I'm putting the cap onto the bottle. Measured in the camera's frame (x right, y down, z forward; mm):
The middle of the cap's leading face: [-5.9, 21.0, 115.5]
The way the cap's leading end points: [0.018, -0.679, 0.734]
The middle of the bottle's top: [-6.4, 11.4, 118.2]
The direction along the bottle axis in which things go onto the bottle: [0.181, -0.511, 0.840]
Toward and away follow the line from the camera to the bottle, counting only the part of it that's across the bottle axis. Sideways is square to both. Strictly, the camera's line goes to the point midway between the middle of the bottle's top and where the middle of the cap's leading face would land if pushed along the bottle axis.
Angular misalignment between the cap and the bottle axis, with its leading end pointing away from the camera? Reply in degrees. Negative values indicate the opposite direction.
-8

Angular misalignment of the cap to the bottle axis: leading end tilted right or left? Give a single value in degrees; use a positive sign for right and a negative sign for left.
-12

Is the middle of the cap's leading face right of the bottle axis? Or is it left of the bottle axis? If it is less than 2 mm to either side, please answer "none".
right

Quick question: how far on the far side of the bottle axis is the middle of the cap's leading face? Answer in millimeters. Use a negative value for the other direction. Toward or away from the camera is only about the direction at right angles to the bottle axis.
6
